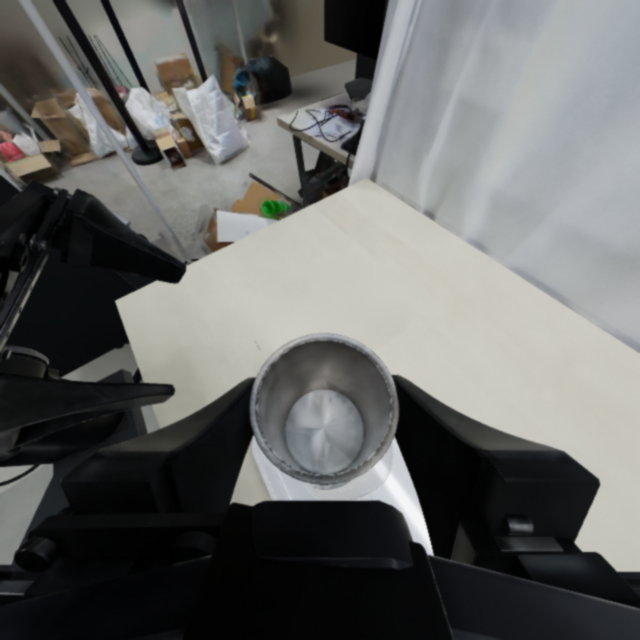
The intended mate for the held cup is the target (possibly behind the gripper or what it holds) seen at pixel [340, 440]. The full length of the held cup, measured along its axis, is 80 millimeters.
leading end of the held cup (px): (324,432)
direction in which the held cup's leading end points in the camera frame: [0.02, 0.62, 0.79]
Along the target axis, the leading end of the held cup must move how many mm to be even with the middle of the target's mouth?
Hard to tell when looking along the axis: about 1 to 22 mm. A side view would help.
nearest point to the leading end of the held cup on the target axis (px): (341,439)
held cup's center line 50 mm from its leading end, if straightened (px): (323,426)
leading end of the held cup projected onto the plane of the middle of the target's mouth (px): (324,432)
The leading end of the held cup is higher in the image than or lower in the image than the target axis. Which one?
higher
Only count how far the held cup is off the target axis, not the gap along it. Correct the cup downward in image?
Yes
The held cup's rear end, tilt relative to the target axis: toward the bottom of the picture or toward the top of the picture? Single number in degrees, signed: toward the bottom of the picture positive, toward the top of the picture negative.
-8.9
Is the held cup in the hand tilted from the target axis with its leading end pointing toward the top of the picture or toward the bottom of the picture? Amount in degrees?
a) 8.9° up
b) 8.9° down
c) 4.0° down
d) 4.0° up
b
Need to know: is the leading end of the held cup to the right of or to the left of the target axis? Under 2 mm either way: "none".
left
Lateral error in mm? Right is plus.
-12.6 mm
